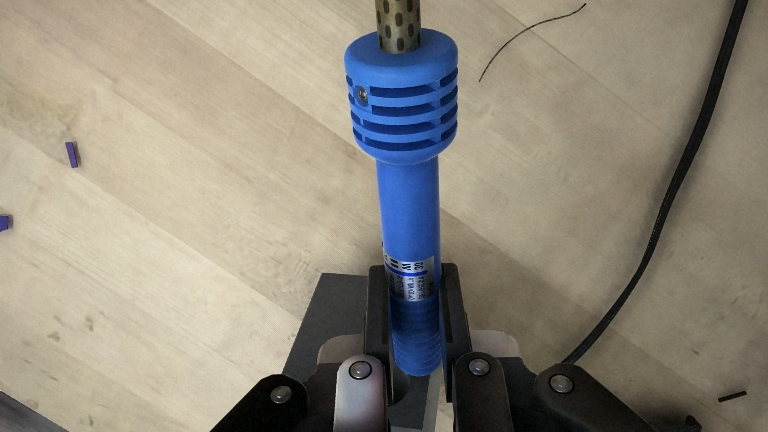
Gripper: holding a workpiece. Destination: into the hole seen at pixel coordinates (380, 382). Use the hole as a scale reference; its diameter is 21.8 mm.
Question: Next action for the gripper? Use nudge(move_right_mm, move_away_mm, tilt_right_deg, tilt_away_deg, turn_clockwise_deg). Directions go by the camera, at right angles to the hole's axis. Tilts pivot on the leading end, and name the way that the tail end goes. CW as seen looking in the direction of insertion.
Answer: nudge(-14.4, 2.4, 1, 2, 0)
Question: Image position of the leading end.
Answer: [418, 356]
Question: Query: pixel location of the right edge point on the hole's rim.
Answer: [409, 380]
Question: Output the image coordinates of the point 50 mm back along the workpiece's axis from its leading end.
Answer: [412, 249]
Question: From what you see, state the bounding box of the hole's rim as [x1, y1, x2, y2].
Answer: [351, 358, 409, 408]
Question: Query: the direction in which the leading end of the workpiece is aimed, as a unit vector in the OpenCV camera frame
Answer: [0.08, 0.78, 0.62]
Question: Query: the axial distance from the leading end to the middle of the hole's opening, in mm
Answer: 15.9 mm
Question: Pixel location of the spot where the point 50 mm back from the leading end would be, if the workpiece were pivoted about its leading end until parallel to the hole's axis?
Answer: [413, 246]
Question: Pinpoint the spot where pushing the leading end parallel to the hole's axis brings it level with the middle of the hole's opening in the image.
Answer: [419, 384]
